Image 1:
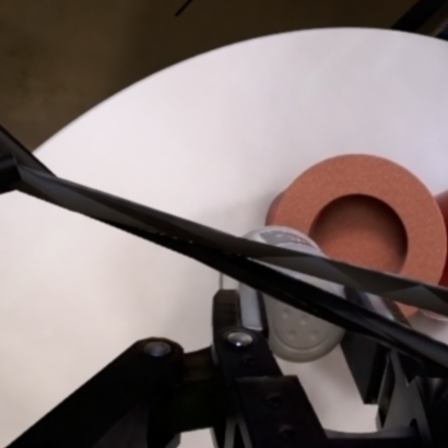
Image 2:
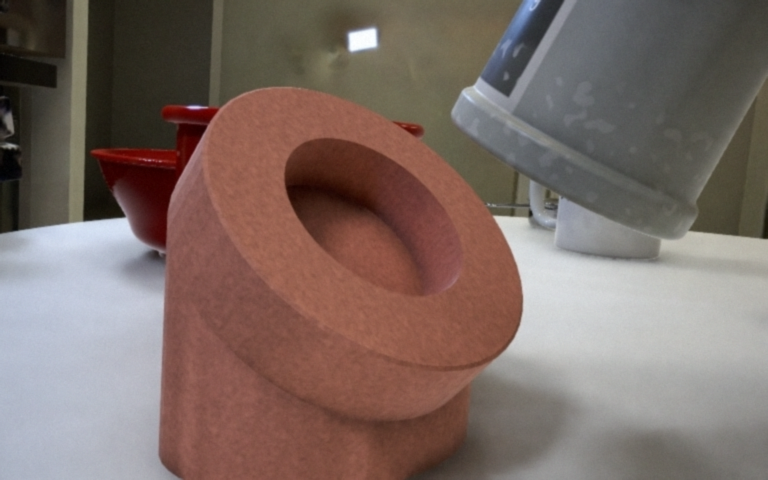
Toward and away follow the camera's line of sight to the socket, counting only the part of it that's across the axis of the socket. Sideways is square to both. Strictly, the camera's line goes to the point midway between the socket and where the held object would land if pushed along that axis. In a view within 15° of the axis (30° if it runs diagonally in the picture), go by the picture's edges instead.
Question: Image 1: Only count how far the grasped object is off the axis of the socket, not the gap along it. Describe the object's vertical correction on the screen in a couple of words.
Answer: Move it up
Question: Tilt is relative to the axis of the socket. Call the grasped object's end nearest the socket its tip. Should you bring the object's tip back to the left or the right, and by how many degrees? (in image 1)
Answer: The right, 19.7°
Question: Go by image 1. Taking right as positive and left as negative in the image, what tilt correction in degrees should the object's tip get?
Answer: 19.7°
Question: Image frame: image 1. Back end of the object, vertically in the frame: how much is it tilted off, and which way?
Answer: 4.0°, up
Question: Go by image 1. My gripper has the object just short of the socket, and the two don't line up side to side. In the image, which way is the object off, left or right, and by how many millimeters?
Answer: Left, 31 mm
